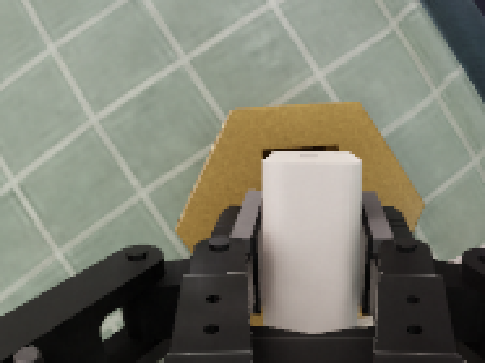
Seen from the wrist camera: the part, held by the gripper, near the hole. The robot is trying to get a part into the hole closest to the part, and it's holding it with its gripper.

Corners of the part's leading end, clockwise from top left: (280, 151), (344, 151), (342, 289), (280, 288)
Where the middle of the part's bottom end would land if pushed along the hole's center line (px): (306, 218)
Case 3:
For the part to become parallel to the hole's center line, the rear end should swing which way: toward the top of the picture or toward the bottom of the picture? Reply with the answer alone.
Up
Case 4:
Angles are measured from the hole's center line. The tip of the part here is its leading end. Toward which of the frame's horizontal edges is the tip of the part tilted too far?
Toward the top edge
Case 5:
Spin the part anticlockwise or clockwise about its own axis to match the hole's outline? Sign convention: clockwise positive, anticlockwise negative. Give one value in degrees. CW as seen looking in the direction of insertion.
-4
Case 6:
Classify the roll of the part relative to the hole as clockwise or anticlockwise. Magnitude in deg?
Clockwise, 4°
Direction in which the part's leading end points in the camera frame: [-0.02, -0.09, 1.00]
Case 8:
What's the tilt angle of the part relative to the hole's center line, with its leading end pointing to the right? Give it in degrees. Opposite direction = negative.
12
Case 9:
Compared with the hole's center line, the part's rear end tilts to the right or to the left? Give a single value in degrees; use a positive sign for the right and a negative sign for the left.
-12
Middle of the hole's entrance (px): (306, 218)
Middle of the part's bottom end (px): (311, 222)
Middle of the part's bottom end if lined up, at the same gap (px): (311, 221)
